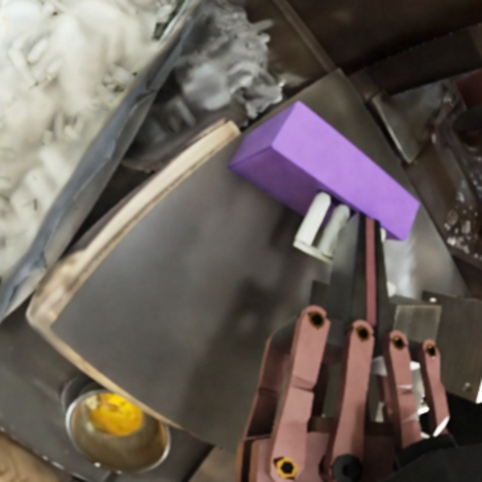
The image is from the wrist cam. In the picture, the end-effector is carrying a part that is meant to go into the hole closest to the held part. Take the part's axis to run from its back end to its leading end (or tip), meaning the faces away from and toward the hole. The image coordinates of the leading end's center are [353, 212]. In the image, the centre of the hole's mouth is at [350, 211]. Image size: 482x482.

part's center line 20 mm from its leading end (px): [339, 244]
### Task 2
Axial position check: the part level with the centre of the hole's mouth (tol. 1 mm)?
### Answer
yes
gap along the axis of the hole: 1 mm
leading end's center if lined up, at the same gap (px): [349, 212]
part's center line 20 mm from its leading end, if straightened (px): [339, 245]
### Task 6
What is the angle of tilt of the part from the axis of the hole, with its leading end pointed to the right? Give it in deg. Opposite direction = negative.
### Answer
1
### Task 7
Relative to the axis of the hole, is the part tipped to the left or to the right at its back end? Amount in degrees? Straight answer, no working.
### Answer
left, 1 degree
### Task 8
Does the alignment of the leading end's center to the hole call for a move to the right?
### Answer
no
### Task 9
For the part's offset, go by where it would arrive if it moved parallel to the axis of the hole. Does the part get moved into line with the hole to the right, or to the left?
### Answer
left
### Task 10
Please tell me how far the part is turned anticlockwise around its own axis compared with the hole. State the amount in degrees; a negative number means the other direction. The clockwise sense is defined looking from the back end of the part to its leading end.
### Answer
11
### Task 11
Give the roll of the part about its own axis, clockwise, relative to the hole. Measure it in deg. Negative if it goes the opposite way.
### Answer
-11
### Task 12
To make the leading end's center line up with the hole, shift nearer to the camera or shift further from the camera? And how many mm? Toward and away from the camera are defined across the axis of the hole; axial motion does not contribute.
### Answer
Unclear from this view: somewhere between 2 mm nearer and 10 mm further. I'd look again from closer, or from another side.
